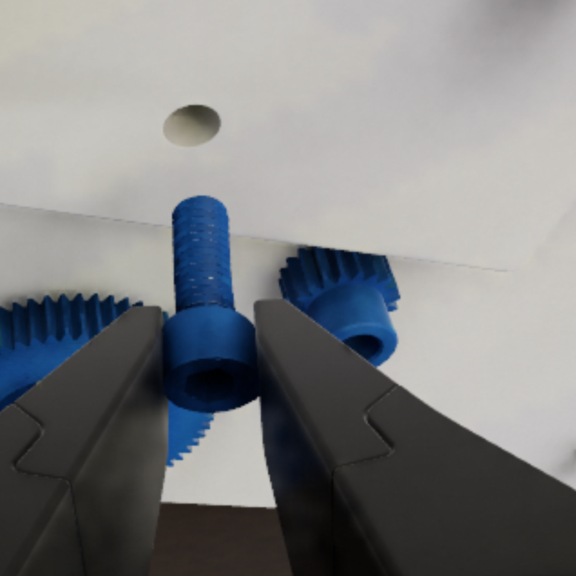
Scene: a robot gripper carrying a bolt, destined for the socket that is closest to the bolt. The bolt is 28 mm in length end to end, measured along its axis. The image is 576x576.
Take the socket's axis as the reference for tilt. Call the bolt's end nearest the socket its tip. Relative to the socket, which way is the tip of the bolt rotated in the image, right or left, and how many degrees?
Right, 7 degrees
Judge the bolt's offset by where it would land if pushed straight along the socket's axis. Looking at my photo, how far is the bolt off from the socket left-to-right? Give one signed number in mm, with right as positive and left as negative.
-2 mm
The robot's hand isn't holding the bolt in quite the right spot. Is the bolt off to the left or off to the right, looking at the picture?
It's off to the left.
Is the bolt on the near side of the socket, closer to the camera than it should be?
Yes
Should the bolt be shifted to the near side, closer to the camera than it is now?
No
